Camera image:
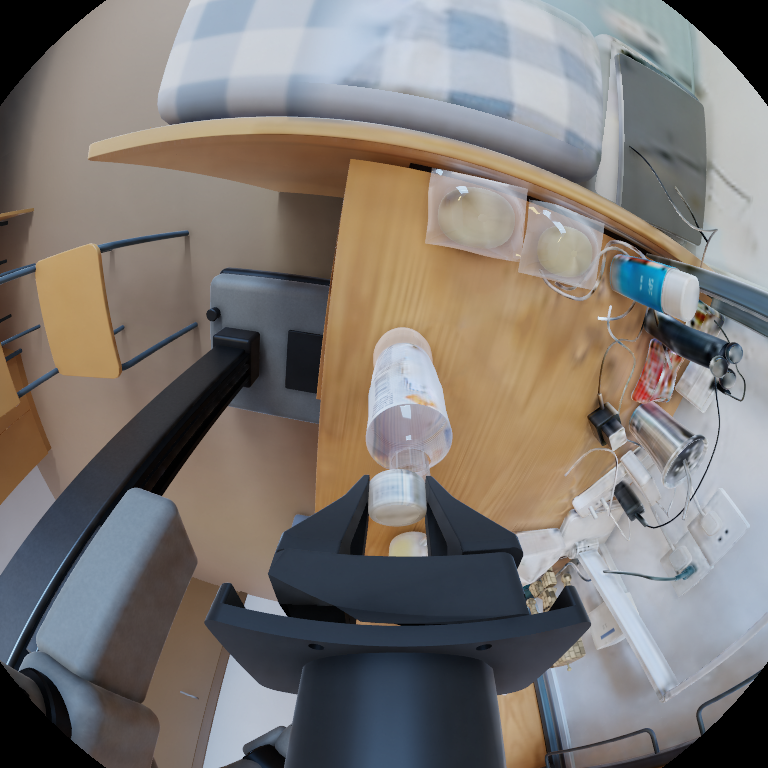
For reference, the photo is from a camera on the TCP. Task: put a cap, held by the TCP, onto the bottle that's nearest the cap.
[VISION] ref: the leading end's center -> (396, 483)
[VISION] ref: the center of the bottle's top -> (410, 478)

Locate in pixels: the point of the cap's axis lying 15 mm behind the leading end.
(397, 507)

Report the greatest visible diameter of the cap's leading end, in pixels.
52 px

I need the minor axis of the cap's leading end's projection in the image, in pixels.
28 px

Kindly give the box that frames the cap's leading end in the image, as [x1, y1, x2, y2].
[370, 468, 422, 496]

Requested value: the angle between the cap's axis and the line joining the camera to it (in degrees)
57°

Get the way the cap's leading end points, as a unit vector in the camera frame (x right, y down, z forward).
[0.00, -0.63, 0.77]

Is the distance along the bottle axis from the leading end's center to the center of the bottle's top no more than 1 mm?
no

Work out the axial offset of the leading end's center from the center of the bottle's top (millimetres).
16.3 mm

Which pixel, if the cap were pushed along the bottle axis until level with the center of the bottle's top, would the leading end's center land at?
(396, 462)

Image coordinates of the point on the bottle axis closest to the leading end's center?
(411, 498)

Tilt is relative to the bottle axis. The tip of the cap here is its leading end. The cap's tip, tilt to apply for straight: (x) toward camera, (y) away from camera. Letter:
y

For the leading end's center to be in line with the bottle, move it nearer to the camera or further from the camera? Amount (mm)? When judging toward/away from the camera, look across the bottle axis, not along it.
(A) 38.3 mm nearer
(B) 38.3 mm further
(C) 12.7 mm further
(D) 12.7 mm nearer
C

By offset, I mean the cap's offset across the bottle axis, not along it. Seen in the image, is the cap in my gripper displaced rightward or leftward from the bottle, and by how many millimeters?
Leftward, 7.5 mm

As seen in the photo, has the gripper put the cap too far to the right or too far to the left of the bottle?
It has put it too far to the left.

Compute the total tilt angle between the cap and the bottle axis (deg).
12°

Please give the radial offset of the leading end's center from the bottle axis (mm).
14.8 mm
